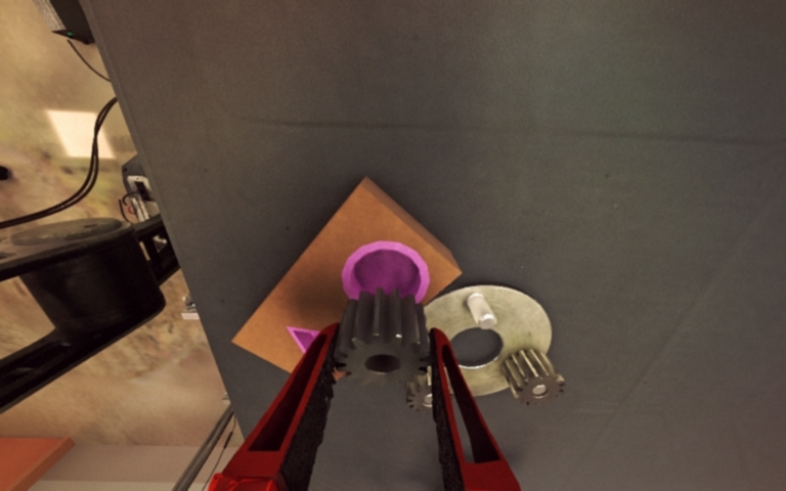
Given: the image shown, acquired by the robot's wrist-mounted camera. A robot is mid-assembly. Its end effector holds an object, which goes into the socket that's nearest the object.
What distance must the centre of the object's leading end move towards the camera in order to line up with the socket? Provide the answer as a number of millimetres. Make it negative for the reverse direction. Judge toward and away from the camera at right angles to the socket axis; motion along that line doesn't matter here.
0

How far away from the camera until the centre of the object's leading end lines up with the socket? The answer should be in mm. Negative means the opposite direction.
0

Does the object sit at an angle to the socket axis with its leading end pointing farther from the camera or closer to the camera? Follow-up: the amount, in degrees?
10.7 deg closer

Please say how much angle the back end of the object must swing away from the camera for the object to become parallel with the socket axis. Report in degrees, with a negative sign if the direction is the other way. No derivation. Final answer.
-10.7
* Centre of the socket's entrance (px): (385, 281)
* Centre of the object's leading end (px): (384, 315)
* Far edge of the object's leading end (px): (383, 340)
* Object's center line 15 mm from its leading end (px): (383, 342)
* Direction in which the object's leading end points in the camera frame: [-0.01, -0.56, 0.83]
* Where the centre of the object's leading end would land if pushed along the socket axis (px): (386, 281)
